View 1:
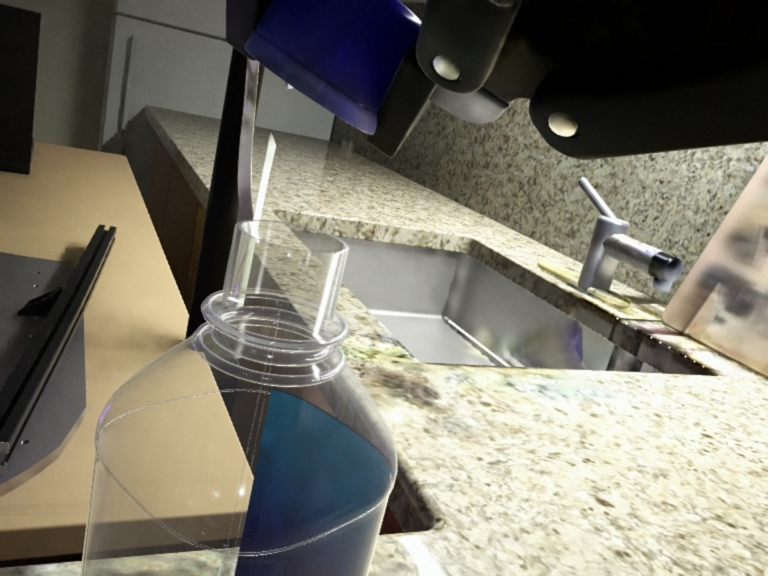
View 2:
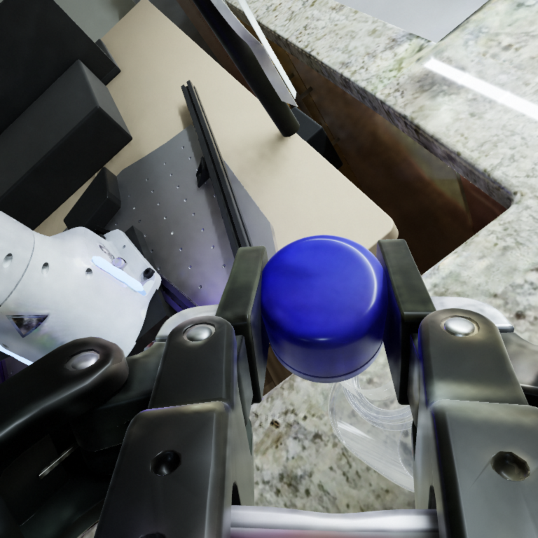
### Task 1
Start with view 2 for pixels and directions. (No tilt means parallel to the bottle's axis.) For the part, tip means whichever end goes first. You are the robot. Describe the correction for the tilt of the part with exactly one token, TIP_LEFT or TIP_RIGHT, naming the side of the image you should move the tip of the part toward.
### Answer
TIP_RIGHT
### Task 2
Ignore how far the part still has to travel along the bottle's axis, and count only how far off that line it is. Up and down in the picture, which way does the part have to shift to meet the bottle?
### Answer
Up
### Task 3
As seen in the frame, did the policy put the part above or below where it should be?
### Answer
Below
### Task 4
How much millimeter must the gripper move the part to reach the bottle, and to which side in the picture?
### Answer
1.7 mm to the right
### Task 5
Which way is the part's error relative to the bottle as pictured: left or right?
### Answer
Left
